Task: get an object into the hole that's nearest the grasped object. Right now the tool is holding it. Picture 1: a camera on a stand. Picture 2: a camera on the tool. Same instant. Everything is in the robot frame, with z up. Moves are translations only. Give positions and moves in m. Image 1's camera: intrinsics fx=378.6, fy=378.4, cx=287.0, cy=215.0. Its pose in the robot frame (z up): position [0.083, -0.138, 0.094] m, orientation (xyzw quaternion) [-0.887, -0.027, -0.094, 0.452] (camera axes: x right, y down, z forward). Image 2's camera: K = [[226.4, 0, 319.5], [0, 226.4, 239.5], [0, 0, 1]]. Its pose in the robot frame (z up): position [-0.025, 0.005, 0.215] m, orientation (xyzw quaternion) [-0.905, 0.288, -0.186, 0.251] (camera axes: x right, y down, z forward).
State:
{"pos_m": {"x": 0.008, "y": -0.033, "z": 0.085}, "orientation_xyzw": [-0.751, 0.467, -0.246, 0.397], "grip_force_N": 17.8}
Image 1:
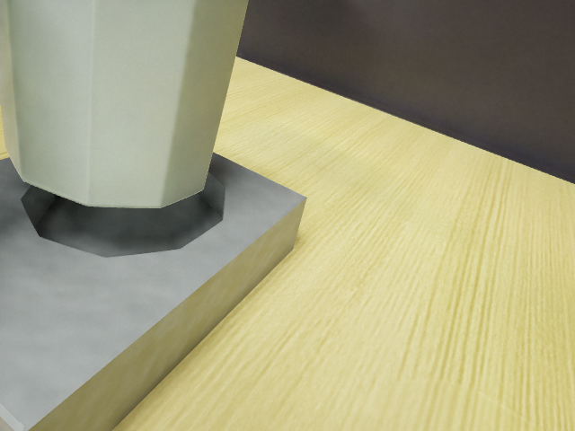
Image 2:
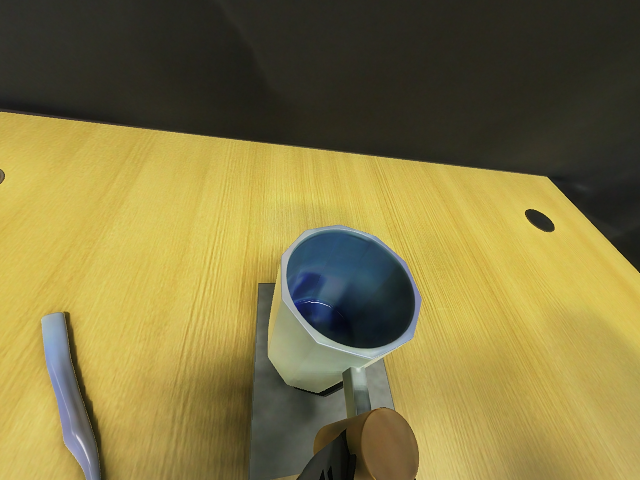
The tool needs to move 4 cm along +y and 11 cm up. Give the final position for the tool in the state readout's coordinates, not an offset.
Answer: {"x": 0.008, "y": 0.007, "z": 0.195}
